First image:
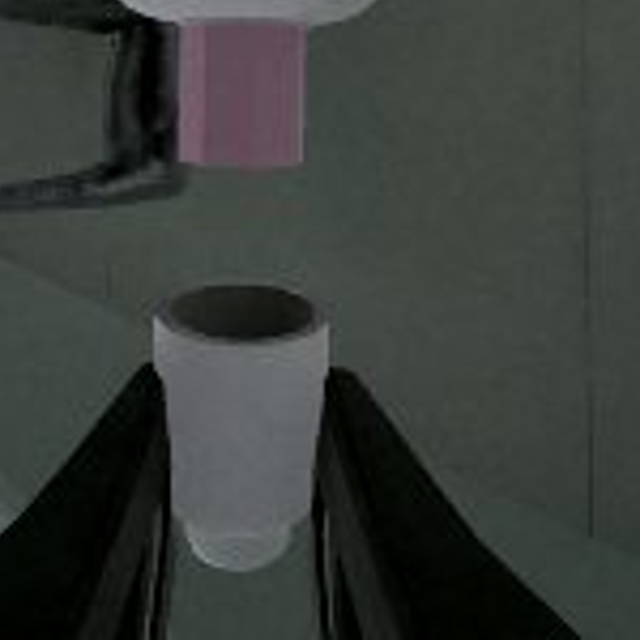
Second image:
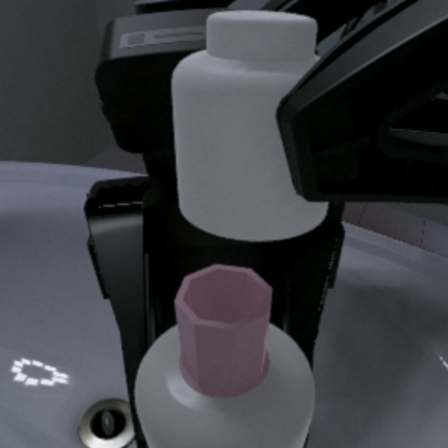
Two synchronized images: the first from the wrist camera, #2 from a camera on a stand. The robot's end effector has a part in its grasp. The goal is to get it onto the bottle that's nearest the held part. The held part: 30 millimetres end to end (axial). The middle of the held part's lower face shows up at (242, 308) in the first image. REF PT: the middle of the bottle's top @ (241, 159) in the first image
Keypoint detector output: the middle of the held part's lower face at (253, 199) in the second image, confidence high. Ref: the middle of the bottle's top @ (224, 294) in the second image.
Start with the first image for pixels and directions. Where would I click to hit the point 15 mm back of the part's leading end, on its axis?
(240, 421)

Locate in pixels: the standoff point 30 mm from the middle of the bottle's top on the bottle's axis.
(238, 371)

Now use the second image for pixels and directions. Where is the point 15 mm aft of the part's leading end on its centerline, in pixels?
(257, 111)

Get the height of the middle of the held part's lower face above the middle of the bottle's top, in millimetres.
19.6

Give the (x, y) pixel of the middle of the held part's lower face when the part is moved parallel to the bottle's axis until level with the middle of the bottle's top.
(248, 289)

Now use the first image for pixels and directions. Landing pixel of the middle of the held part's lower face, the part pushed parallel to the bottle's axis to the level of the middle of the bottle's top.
(244, 163)

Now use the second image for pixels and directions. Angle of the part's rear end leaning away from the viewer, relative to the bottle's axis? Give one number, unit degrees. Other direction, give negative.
0

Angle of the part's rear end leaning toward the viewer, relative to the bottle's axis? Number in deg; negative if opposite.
0

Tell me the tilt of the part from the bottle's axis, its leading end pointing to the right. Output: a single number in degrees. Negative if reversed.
1

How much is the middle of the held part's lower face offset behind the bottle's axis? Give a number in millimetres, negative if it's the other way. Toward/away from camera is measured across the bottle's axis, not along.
1.4

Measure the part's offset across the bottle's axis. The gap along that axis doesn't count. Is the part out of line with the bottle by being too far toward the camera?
No
